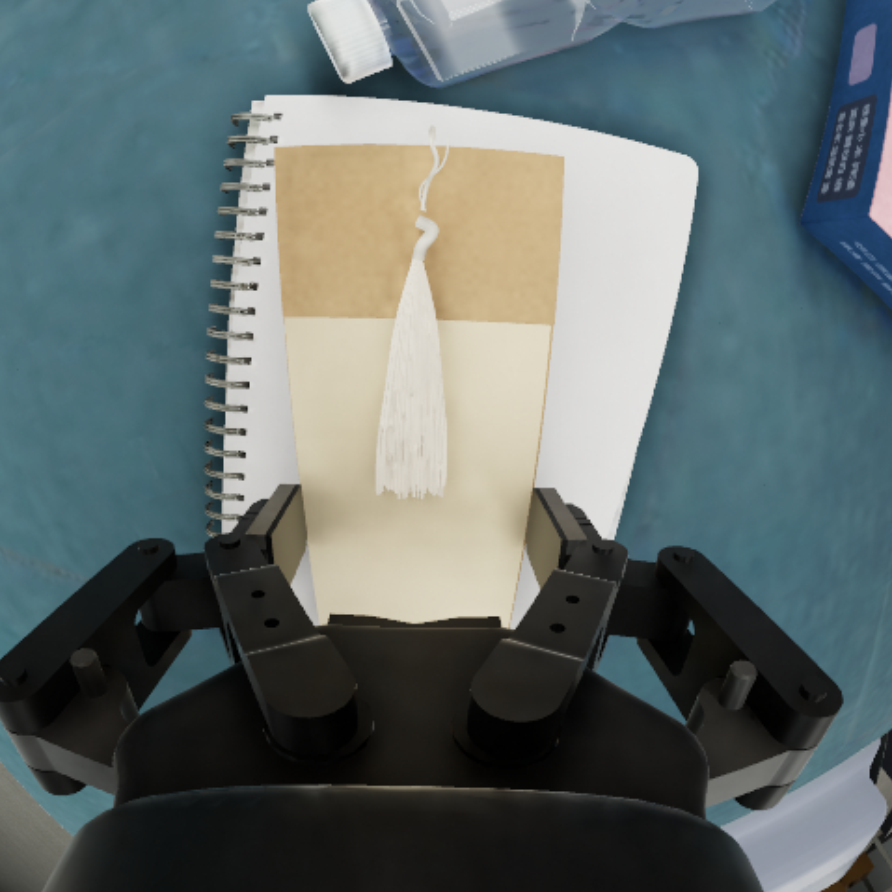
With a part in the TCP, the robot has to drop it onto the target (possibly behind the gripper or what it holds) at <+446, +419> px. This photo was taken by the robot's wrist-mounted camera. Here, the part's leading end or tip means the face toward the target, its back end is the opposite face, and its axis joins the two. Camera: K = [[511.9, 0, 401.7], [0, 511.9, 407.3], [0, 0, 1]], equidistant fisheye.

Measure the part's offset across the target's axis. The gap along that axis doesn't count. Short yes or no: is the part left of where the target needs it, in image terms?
Yes

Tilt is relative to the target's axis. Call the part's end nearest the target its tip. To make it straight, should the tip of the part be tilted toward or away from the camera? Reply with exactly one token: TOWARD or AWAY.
AWAY

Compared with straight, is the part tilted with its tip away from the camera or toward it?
It's tilted with its tip toward the camera.

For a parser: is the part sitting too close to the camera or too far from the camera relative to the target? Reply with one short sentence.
It is too far from the camera.

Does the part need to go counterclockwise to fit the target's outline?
No

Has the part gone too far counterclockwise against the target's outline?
Yes

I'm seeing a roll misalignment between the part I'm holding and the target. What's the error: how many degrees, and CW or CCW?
8° CCW
